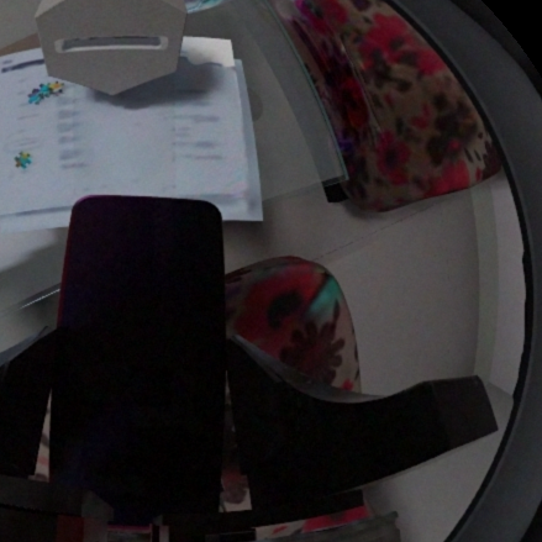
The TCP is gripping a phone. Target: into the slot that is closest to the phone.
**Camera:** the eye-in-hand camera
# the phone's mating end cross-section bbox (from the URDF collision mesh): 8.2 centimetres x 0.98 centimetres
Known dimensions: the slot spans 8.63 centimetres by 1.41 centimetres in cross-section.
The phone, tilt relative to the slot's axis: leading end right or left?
right
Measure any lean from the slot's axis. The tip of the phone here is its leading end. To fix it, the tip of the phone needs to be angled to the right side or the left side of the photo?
It needs to be angled to the left side.
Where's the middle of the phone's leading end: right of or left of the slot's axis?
right
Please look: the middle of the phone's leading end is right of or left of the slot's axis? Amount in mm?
23.5 mm right
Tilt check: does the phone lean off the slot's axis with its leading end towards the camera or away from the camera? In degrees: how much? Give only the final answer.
5 deg away
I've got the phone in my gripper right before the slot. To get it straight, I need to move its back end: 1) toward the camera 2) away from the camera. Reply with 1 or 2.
2
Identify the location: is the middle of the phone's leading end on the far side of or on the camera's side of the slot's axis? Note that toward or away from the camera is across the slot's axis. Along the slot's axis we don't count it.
camera's side
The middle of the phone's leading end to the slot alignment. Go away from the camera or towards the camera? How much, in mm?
10.0 mm away
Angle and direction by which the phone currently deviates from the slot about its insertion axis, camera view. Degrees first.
2° counterclockwise
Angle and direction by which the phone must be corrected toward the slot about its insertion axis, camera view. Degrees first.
2° clockwise
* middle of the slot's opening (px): (111, 42)
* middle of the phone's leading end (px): (148, 198)
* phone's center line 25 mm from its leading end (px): (145, 238)
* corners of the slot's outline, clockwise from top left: (59, 40), (162, 37), (161, 49), (62, 52)
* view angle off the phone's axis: 56 deg
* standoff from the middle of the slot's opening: 171.7 mm
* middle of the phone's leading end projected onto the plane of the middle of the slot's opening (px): (139, 33)
